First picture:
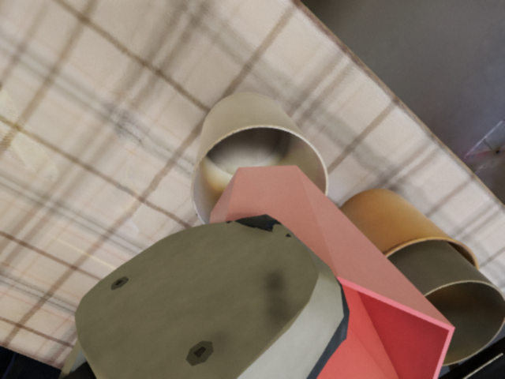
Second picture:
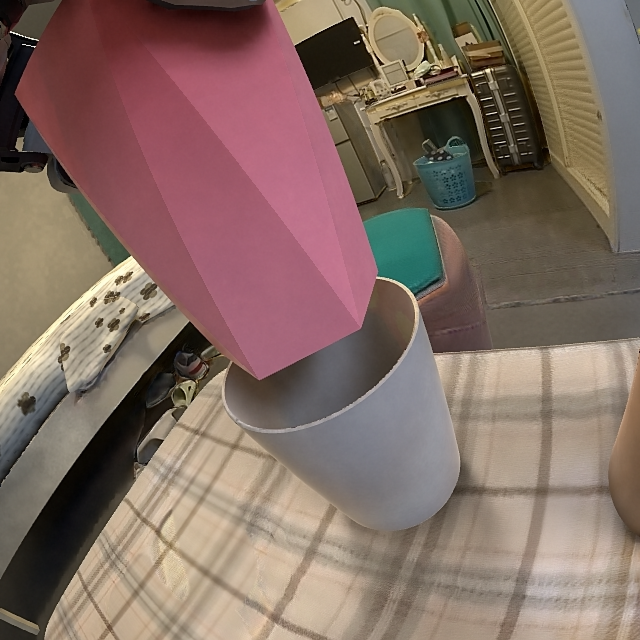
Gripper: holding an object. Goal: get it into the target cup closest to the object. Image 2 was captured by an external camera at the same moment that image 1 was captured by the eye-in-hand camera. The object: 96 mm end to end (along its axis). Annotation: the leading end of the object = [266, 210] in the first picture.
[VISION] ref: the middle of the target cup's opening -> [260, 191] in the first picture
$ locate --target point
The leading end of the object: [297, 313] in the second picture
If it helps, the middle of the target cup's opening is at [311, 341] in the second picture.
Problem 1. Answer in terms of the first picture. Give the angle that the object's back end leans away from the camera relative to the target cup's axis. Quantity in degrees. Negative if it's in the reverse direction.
-1
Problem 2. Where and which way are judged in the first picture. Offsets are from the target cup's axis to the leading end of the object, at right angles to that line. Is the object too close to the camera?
No.
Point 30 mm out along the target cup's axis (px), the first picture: [268, 221]
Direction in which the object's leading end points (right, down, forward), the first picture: [-0.12, -0.43, 0.90]
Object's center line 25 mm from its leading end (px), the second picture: [256, 241]
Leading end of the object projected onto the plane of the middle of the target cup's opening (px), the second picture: [317, 345]
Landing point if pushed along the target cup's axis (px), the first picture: [262, 197]
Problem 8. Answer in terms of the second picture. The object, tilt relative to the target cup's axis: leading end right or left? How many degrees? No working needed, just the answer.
1 deg left
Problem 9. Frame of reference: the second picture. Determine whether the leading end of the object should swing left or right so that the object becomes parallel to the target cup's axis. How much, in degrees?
1 deg right
